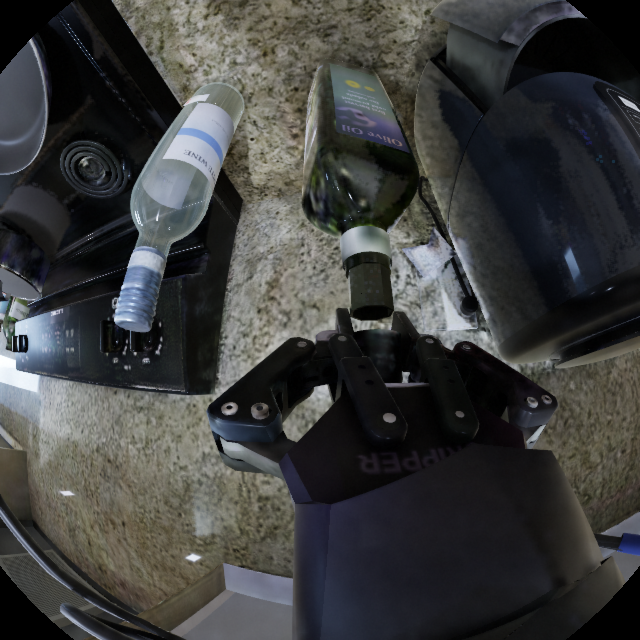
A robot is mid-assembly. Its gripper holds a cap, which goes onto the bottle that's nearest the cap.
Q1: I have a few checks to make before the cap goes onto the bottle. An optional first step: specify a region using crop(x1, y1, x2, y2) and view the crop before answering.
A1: crop(320, 290, 420, 390)
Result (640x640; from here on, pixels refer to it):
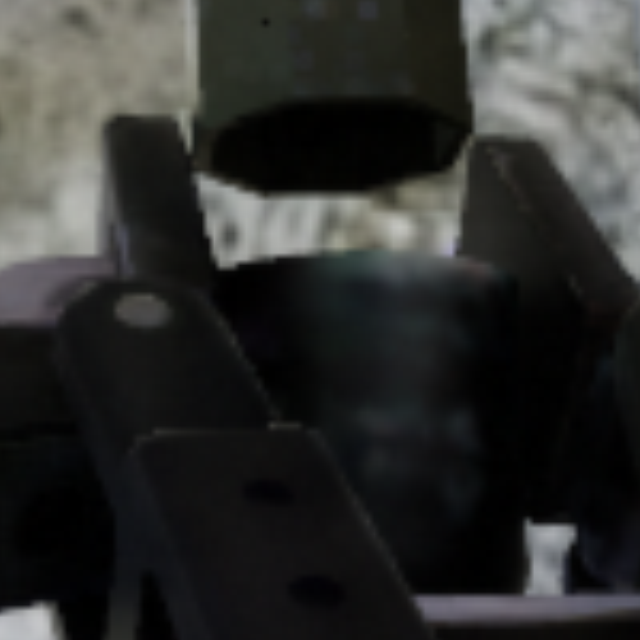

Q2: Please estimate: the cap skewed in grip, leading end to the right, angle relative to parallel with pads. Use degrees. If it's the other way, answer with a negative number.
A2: 0

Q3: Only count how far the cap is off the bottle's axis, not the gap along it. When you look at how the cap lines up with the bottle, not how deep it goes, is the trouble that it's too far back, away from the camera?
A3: Yes

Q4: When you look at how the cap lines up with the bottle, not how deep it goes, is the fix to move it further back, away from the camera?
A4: No

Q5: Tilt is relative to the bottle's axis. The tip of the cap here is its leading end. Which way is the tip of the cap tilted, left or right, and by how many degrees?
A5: Right, 2 degrees

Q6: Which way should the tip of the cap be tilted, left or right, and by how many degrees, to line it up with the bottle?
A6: Left, 2 degrees
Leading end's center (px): (348, 295)
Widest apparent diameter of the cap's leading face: 342 px
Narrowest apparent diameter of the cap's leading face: 83 px
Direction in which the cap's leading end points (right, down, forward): [0.02, -0.95, 0.30]
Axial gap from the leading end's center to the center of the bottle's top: 11 mm
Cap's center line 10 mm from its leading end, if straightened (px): (355, 404)
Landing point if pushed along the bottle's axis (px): (340, 180)
